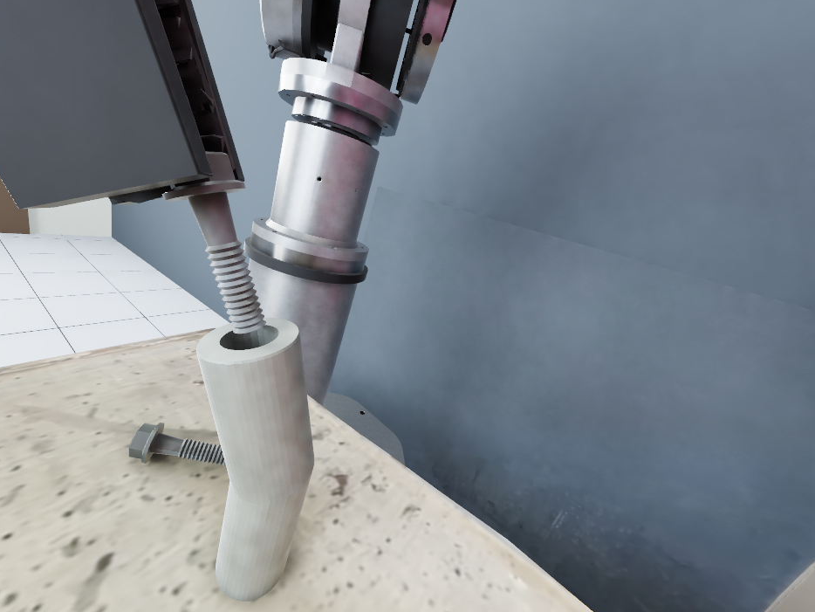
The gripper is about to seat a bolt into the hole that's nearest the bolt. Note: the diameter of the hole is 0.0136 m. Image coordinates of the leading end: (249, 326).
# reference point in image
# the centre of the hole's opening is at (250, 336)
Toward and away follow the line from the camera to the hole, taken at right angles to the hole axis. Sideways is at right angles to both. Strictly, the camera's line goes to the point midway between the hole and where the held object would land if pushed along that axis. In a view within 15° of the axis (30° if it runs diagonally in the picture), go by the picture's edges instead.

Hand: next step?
Swing the bolt's tail end 6.9 degrees to the right and 4.0 degrees nearer to the camera, pivoting on its leading end. Then push it straight in.
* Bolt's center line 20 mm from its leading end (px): (222, 243)
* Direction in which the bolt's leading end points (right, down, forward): [0.16, 0.92, 0.36]
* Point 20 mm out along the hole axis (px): (234, 254)
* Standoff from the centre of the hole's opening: 2.5 mm
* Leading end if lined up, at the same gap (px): (248, 326)
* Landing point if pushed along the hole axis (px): (251, 335)
